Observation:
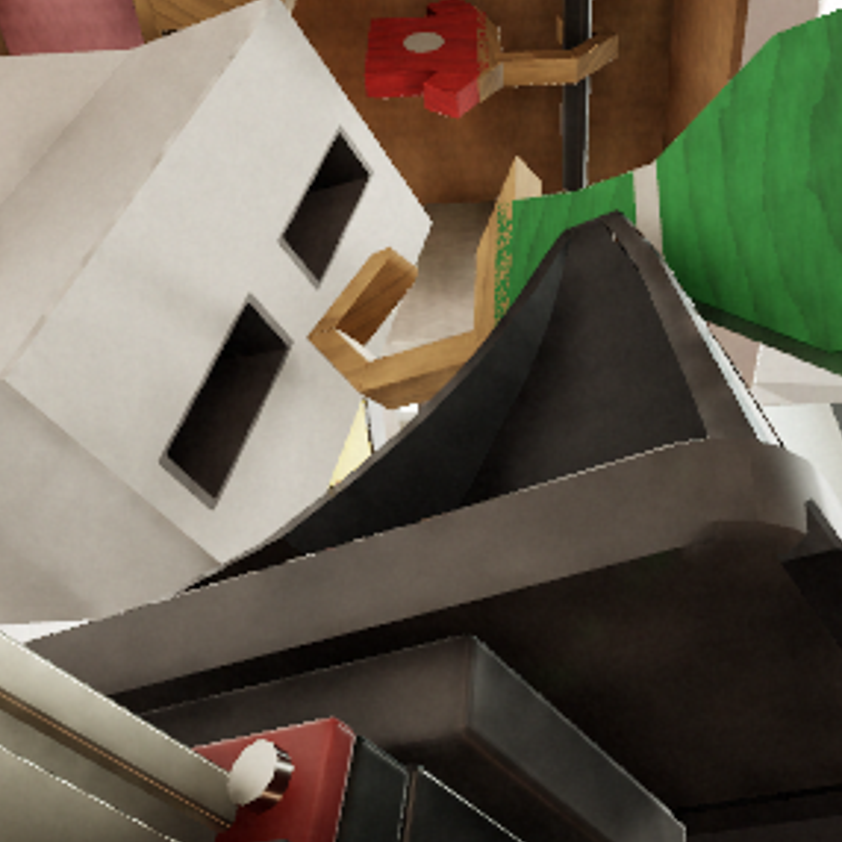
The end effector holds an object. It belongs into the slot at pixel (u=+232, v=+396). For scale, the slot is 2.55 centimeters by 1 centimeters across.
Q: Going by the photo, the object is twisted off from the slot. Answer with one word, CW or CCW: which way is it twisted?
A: CCW

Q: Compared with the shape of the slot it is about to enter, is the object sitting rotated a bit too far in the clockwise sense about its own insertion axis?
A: No

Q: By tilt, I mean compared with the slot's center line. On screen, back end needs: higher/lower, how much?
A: Lower, 6°

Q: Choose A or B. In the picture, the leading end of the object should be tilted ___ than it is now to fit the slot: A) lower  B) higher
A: B

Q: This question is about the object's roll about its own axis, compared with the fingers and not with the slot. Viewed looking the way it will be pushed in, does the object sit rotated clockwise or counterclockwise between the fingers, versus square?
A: counterclockwise

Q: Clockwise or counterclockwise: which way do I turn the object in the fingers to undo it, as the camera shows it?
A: clockwise

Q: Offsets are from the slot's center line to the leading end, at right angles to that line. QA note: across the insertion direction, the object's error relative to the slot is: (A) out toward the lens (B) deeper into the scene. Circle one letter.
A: B

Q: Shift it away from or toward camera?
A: Toward

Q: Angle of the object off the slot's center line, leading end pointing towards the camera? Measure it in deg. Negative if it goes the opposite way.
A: -1

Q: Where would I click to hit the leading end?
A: (322, 346)

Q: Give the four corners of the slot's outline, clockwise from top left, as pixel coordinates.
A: (247, 300), (288, 346), (215, 500), (165, 455)

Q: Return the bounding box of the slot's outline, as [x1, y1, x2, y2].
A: [165, 300, 288, 500]

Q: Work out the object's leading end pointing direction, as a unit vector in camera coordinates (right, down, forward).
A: [-0.84, 0.29, 0.47]

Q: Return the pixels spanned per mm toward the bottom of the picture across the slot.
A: 7.6

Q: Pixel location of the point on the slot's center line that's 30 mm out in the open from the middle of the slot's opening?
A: (420, 367)

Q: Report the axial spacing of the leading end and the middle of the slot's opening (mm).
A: 3.1

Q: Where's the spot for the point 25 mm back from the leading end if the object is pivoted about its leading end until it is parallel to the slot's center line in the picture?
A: (467, 321)

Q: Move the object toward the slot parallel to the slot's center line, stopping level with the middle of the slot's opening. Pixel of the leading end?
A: (305, 349)
